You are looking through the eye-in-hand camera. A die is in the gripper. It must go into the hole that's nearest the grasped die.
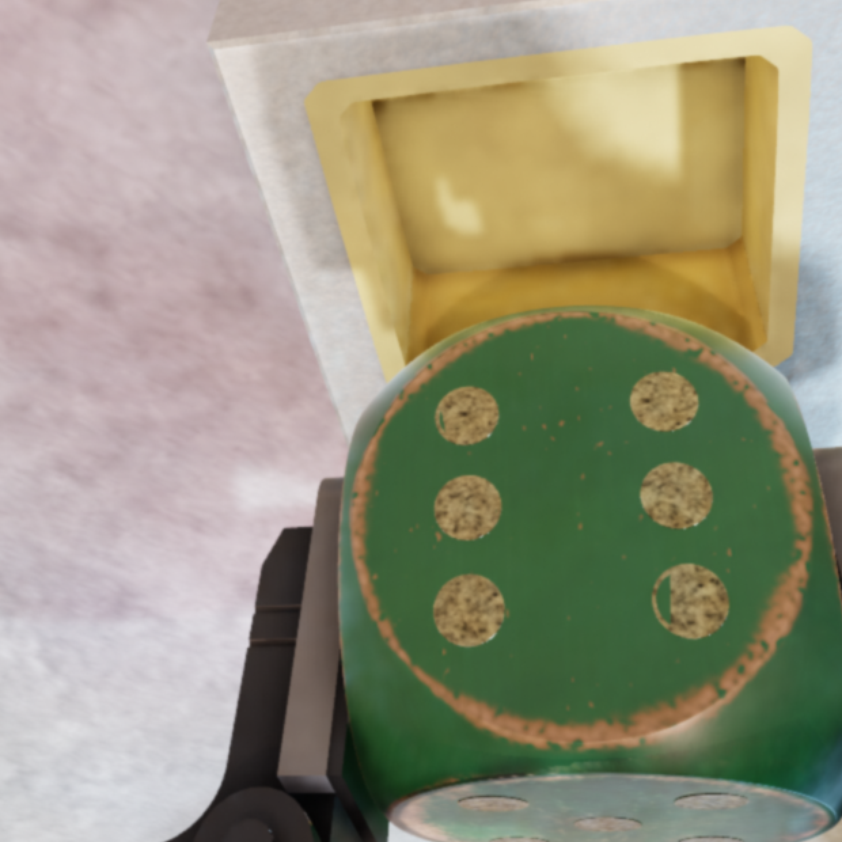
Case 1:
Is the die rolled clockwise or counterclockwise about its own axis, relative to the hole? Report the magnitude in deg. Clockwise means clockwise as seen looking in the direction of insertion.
Counterclockwise, 1°
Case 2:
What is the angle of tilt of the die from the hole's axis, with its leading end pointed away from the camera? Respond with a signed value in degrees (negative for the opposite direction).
-10
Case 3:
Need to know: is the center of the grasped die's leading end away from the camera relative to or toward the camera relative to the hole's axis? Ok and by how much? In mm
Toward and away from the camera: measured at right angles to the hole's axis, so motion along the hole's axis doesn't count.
Away, 17.0 mm
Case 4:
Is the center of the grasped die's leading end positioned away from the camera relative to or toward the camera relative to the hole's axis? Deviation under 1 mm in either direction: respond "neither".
Away
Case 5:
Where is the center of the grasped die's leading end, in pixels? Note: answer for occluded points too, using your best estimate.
[575, 400]
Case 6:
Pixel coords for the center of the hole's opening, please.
[568, 238]
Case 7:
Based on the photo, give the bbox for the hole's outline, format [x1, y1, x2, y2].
[332, 51, 780, 379]
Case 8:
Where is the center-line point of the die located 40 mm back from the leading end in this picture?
[600, 727]
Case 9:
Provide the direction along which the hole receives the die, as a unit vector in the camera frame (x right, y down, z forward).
[0.06, -0.66, 0.75]
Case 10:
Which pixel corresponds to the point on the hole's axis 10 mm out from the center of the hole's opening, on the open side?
[572, 294]
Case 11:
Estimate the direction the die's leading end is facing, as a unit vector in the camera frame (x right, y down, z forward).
[0.03, -0.78, 0.62]
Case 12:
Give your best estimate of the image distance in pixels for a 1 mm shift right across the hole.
7.8
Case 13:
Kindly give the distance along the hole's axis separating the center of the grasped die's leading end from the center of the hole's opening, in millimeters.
12.9 mm
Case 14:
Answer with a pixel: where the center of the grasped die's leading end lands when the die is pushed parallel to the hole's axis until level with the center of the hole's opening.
[569, 326]
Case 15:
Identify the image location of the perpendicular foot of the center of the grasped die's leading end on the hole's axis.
[574, 311]
